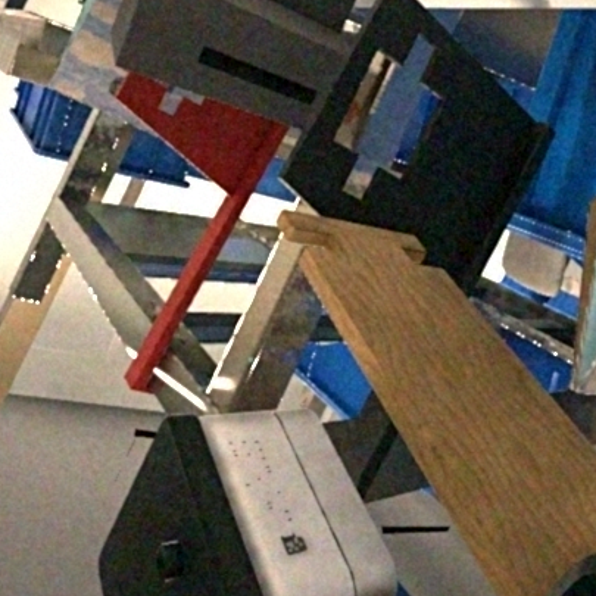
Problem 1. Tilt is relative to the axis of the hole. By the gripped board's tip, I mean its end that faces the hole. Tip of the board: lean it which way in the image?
Right

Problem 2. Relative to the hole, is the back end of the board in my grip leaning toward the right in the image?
Yes

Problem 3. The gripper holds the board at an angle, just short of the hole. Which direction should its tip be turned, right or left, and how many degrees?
Right, 7 degrees

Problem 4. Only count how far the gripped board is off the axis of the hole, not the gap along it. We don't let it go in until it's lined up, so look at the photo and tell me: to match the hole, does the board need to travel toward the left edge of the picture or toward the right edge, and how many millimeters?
Toward the left edge, 7.4 mm

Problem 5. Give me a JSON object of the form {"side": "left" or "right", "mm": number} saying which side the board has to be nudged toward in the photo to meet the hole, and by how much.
{"side": "left", "mm": 7.4}

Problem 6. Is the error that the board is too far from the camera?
No
